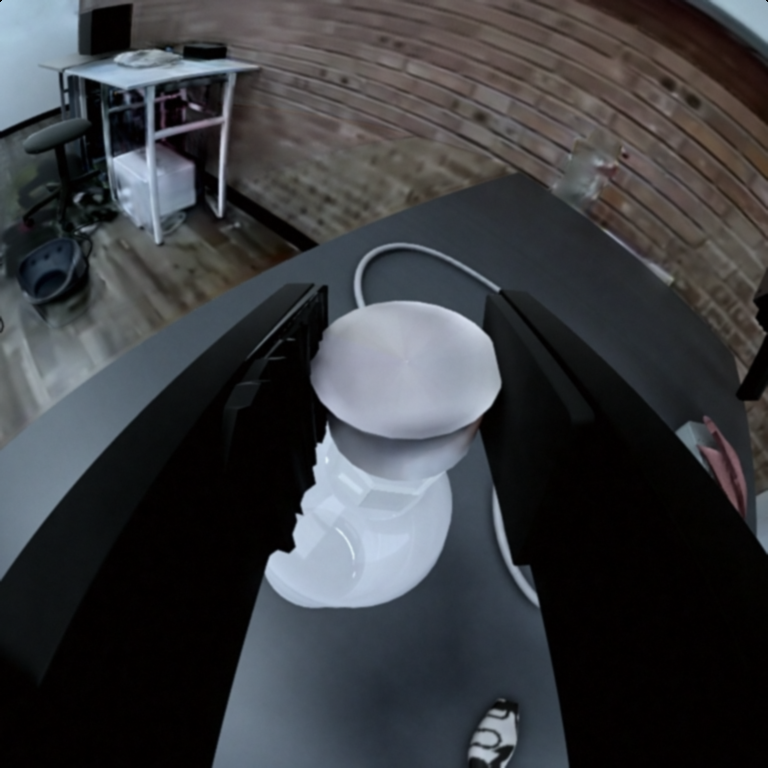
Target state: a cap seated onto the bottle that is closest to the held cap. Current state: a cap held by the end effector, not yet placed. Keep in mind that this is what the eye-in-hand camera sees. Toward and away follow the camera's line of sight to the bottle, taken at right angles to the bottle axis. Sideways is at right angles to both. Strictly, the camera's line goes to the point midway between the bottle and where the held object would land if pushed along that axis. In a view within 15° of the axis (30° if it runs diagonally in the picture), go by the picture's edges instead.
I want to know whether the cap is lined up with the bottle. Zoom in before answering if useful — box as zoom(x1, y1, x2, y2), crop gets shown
zoom(260, 330, 500, 570)
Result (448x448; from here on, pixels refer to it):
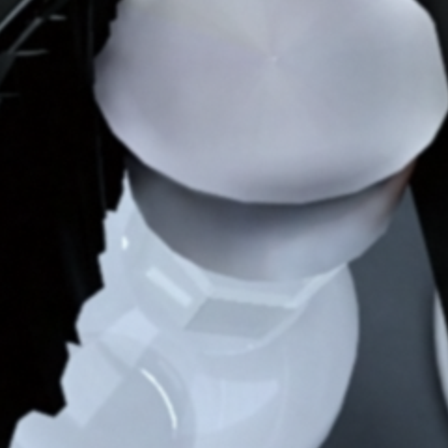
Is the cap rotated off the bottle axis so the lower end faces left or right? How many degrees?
right, 17.0°
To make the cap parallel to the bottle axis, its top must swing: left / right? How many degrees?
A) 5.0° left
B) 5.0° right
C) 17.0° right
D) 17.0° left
C
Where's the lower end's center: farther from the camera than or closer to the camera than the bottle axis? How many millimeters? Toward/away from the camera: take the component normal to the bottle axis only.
farther, 2 mm
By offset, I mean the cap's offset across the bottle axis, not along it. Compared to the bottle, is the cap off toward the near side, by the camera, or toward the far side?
Toward the far side, 2 mm.
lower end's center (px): (267,157)
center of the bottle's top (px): (256,203)
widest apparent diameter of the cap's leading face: 279 px
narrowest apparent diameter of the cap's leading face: 222 px
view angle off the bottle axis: 31.7°
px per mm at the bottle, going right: 8.5
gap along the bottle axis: 6 mm
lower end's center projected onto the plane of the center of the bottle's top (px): (252,180)
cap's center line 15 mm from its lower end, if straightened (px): (315,80)
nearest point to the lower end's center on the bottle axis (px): (271,181)
